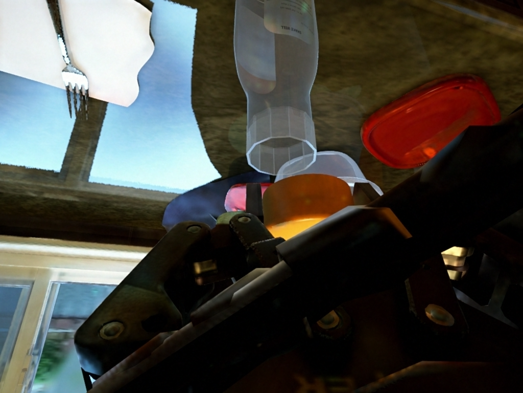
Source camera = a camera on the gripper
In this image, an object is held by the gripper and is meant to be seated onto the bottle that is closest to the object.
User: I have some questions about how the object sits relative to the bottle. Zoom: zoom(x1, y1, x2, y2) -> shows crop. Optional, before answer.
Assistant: zoom(150, 40, 370, 260)
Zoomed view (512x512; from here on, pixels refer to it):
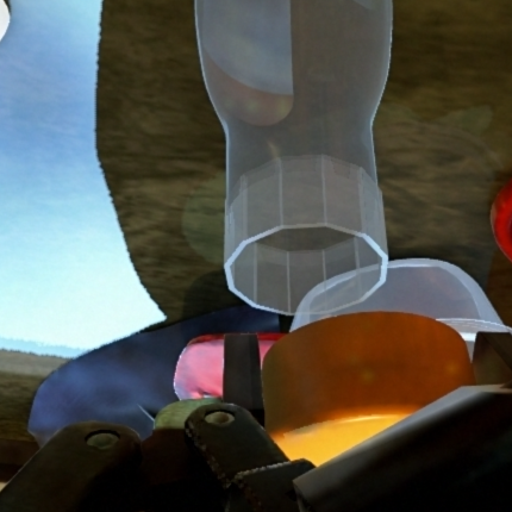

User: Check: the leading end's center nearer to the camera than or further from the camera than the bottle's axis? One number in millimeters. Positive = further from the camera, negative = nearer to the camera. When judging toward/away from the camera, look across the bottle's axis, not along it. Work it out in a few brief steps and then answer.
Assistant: Leading end at [363, 363], bottle at [306, 272]
Gap along the axis ≈ 29.6 mm
Pushed straight on, it lands at [354, 253]
Its miss has a component of 16.2 px nearer to the camera
Scale that way ≈ 2.34 px/mm
Offset = 16.2 / 2.34 = 6.9 mm
Answer: -6.9

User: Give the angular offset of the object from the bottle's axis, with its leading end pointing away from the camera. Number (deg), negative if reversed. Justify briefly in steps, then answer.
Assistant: If it were straight, the object would be seen about 63° from end-on
It's seen about 63° from end-on
Its tail end leans 63 - 63 = 0°
Answer: 0

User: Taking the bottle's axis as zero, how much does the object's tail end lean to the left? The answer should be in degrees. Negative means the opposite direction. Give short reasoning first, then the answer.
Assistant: Leading end at [363, 363]
10 mm back along its center line: [367, 404]
If it were straight, that would be at [366, 404]
The difference has a component of 0.9 px to the right
At about 4.68 px/mm, that's 0.9 / 4.68 = 0.2 mm
Its tail end leans asin(0.2 / 10) = 1° that way, so its leading end points to the left
Answer: -1

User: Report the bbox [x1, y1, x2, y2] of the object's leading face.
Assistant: [262, 310, 467, 404]

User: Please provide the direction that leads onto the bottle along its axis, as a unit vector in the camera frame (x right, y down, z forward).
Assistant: [-0.01, -0.89, 0.46]

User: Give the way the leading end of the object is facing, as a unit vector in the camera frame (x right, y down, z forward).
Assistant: [-0.03, -0.89, 0.45]

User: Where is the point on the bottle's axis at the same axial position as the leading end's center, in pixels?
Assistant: [311, 379]
